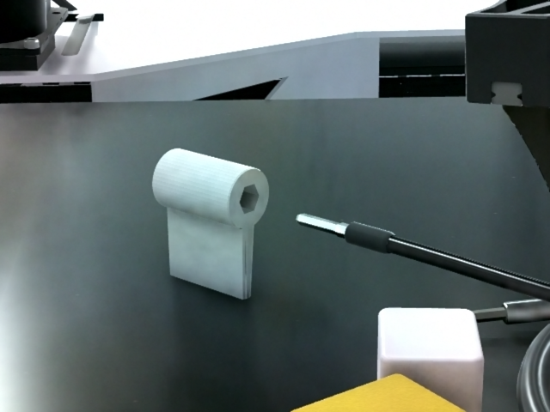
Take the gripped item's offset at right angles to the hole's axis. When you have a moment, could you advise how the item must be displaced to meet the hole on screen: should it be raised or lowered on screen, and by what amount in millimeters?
Raised, 1.8 mm

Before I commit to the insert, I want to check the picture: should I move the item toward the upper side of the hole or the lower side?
Move it toward the upper side in the picture.
